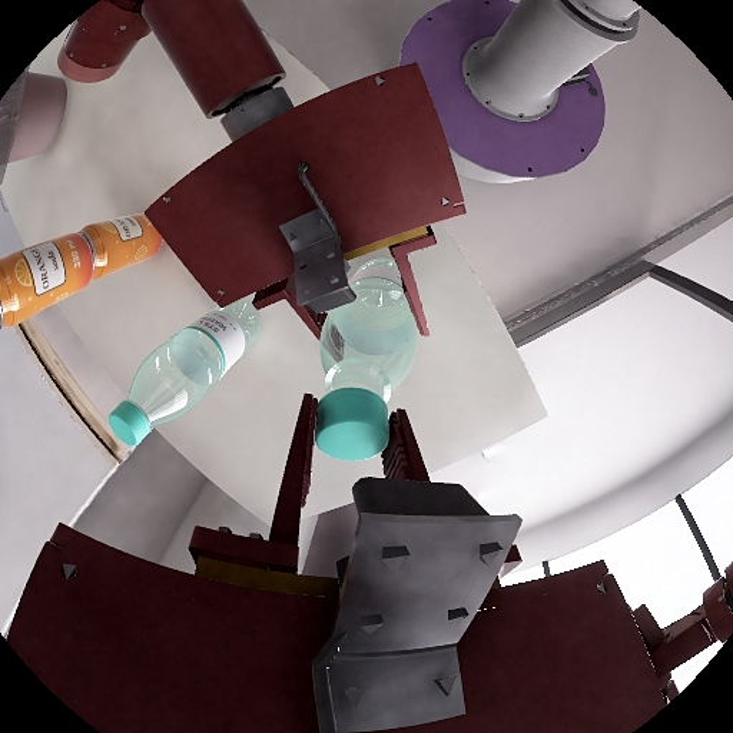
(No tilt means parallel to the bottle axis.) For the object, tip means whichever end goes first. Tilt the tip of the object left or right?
Right

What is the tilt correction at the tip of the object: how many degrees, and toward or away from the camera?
10° away from the camera

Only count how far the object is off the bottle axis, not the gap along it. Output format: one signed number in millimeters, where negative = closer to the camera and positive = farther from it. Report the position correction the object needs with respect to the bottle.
-2.4

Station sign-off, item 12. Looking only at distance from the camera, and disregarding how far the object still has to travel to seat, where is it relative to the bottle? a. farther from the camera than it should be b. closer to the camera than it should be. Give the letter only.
a
